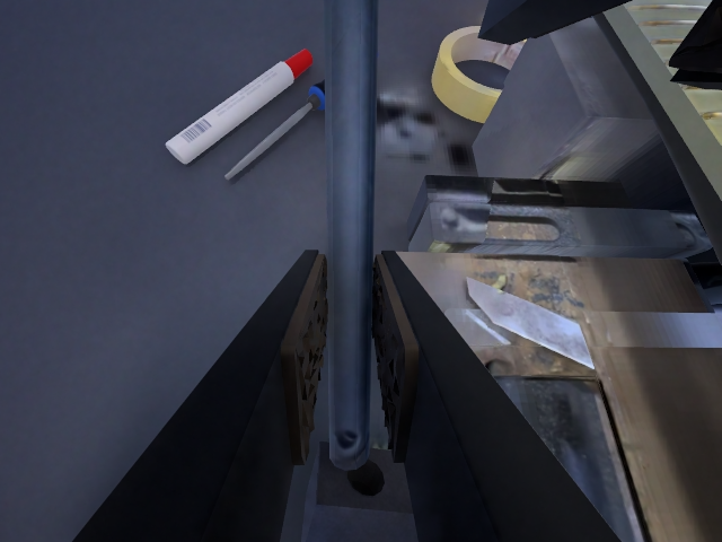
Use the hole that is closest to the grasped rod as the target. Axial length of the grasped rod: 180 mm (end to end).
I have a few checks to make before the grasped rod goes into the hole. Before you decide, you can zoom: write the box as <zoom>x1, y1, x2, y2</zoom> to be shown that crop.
<zoom>180, 272, 450, 542</zoom>
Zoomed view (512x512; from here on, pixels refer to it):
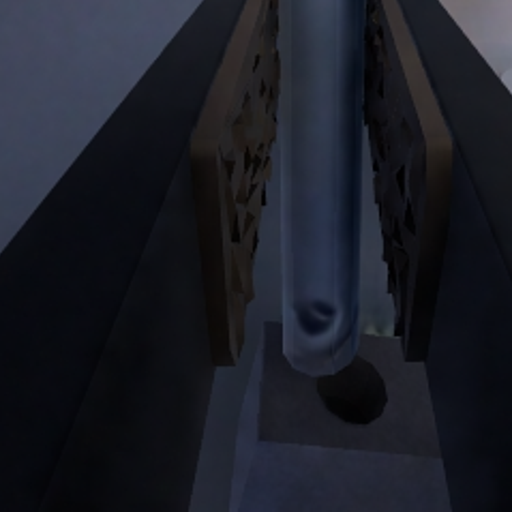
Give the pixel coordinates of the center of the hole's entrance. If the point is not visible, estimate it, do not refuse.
(351, 385)
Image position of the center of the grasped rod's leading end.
(320, 340)
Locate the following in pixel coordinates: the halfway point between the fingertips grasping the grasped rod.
(321, 34)
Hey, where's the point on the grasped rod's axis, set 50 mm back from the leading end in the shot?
(321, 83)
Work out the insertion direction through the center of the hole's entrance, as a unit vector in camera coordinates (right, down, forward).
[-0.25, 0.96, 0.15]
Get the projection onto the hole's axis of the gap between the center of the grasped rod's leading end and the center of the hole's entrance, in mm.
13.0 mm
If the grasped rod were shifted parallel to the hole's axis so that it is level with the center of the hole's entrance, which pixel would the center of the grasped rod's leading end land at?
(303, 399)
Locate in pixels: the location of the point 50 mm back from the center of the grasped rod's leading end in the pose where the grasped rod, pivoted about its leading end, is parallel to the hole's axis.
(392, 88)
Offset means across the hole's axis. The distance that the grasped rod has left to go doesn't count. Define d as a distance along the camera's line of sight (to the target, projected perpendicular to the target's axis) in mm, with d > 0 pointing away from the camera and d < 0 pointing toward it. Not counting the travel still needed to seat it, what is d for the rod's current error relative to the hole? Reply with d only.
-6.9
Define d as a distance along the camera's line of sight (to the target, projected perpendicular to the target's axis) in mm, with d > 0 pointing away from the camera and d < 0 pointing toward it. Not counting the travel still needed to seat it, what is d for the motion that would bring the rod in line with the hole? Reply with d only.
6.9
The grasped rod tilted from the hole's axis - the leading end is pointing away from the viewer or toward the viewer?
Away
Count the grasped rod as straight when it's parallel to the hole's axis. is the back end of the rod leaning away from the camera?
no
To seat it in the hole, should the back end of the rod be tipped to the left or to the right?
right
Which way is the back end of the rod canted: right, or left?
It's canted left.
